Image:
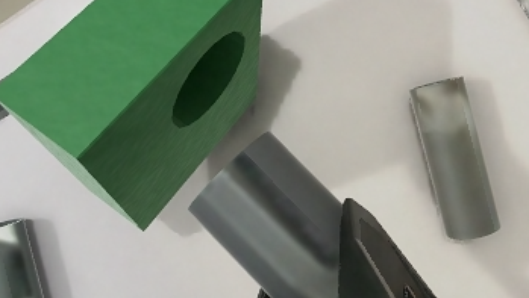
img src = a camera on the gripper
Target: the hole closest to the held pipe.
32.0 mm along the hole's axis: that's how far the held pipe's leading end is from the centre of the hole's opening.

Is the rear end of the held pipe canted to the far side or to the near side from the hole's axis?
Far side
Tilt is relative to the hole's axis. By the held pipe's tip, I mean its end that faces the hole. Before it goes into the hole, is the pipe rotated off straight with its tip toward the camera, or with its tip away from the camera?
It's rotated with its tip toward the camera.
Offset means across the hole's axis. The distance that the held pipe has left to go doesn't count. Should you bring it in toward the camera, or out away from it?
Out away from it
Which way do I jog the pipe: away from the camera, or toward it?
away
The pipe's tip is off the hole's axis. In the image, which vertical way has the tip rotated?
Up
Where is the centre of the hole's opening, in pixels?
[210, 80]
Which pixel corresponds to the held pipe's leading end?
[230, 170]
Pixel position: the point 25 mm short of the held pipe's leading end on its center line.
[278, 220]
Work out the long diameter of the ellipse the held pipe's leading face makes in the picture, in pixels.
114
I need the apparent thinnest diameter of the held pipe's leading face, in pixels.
12
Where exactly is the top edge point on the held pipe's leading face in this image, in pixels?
[270, 131]
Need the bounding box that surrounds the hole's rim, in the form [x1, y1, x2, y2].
[172, 31, 244, 127]
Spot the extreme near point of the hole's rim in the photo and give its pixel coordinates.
[194, 65]
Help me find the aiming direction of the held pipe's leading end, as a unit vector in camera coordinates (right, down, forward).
[-0.71, -0.70, 0.08]
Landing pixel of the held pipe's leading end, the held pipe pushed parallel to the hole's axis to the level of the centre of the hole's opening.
[161, 121]
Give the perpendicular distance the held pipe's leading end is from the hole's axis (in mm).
29
